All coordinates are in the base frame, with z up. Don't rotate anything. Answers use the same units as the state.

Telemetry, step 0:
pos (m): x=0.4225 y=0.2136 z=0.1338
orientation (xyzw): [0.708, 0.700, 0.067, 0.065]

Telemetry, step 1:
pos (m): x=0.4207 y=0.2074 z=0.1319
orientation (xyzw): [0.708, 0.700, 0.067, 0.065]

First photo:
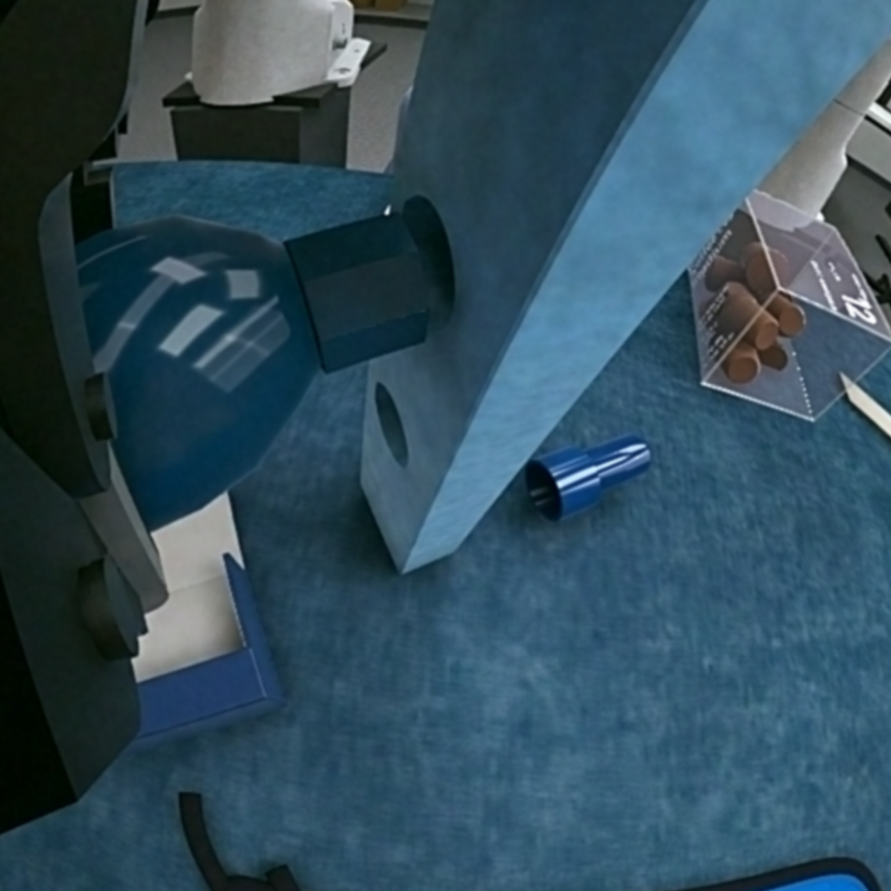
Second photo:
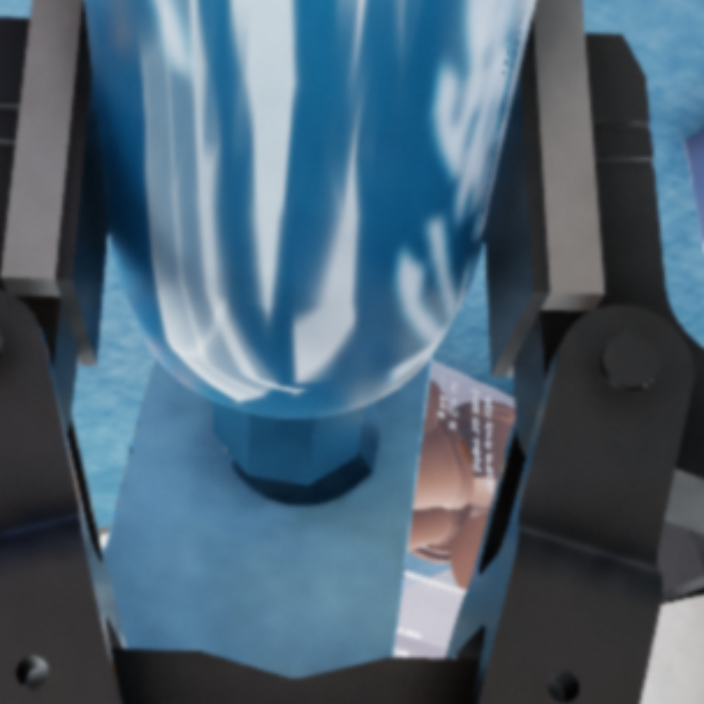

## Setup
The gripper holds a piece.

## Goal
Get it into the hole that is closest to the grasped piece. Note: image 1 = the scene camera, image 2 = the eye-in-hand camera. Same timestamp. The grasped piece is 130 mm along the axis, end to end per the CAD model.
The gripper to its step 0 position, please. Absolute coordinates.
x=0.4225 y=0.2136 z=0.1338

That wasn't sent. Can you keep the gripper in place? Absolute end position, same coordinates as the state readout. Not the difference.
x=0.4207 y=0.2074 z=0.1319
